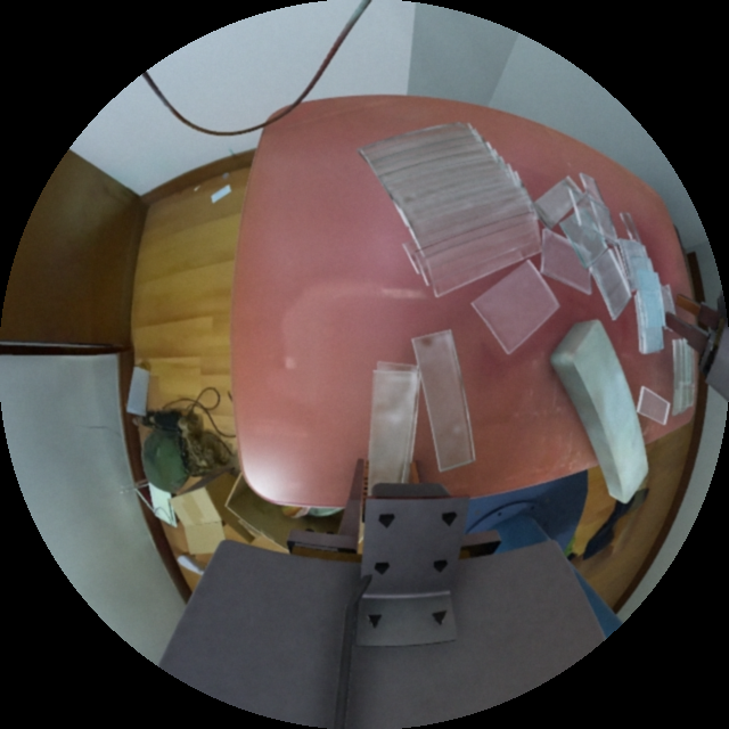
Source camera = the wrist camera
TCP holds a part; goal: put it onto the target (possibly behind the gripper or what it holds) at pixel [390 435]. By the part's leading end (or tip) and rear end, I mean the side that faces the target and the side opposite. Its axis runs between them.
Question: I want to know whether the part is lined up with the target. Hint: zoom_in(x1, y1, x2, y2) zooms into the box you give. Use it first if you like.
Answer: zoom_in(260, 310, 510, 560)
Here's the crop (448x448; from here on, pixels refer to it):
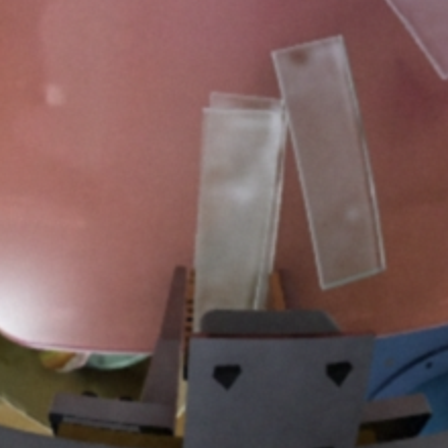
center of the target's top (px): (233, 225)
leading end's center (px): (234, 244)
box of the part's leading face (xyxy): [189, 107, 286, 349]
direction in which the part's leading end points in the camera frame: [0.03, -0.14, 0.99]
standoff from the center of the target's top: 8.2 mm
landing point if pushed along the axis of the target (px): (233, 237)

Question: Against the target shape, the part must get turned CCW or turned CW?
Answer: CW

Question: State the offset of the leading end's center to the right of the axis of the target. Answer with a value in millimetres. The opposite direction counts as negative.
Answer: -0.8

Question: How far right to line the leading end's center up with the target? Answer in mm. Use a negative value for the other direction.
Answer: 0.8

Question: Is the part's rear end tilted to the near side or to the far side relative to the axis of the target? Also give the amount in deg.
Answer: far side, 7°

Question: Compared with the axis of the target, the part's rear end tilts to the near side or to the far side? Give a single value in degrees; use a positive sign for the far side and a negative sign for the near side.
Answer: 7

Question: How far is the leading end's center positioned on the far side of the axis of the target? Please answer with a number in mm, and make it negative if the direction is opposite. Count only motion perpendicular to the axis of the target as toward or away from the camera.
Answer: 4.4
